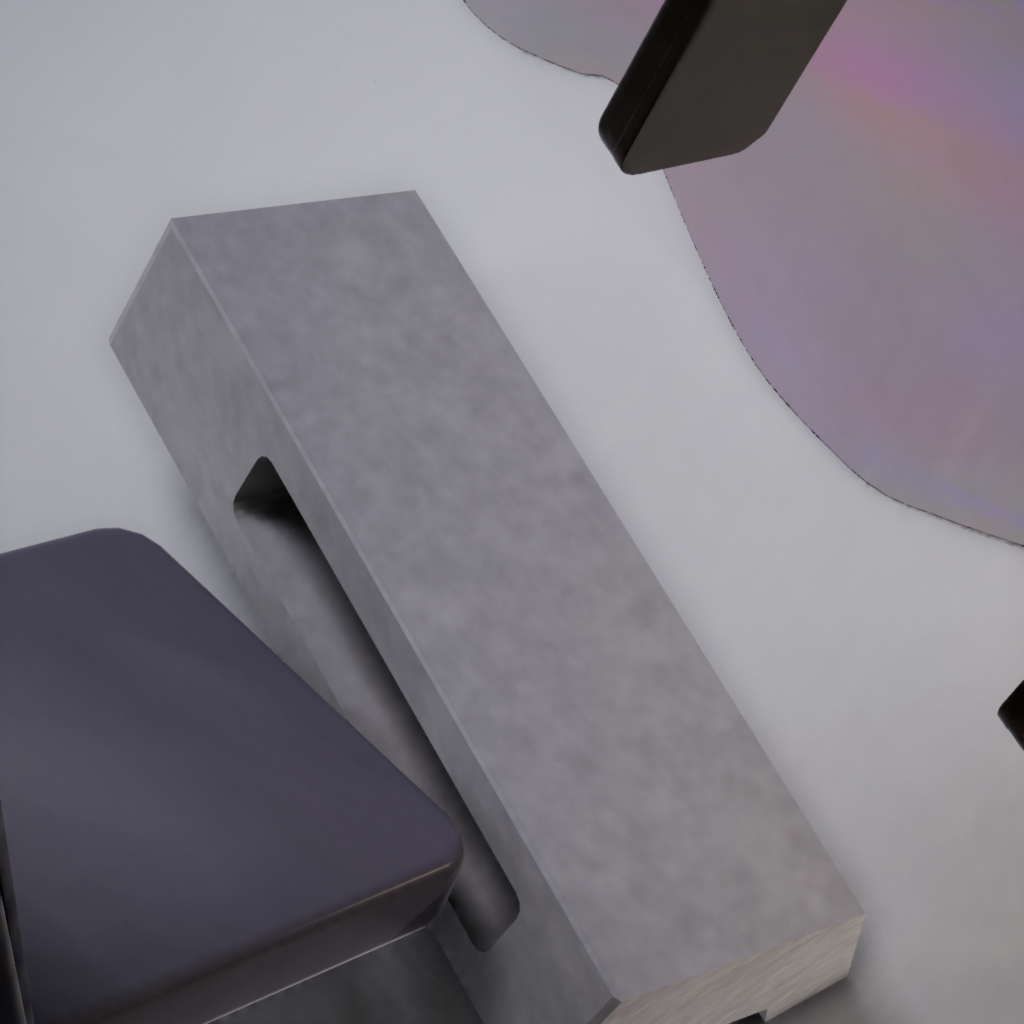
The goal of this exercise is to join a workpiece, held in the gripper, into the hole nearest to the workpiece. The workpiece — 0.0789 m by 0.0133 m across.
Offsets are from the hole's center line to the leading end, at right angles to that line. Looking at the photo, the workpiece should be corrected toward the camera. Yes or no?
Yes
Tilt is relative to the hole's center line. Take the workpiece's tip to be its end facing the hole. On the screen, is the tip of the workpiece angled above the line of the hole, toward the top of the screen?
Yes
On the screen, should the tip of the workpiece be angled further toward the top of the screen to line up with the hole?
No
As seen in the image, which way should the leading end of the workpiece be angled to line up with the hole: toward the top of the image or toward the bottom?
bottom
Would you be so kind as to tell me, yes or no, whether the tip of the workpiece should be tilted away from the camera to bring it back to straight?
No
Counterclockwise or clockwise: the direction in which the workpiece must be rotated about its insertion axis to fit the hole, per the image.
clockwise
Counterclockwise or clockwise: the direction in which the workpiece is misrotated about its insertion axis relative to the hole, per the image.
counterclockwise
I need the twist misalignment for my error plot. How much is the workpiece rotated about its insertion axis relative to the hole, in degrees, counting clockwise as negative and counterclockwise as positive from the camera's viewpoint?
16°
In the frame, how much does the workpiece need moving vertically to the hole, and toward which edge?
1.4 mm, toward the bottom edge
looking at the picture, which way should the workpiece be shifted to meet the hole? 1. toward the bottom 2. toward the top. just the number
1
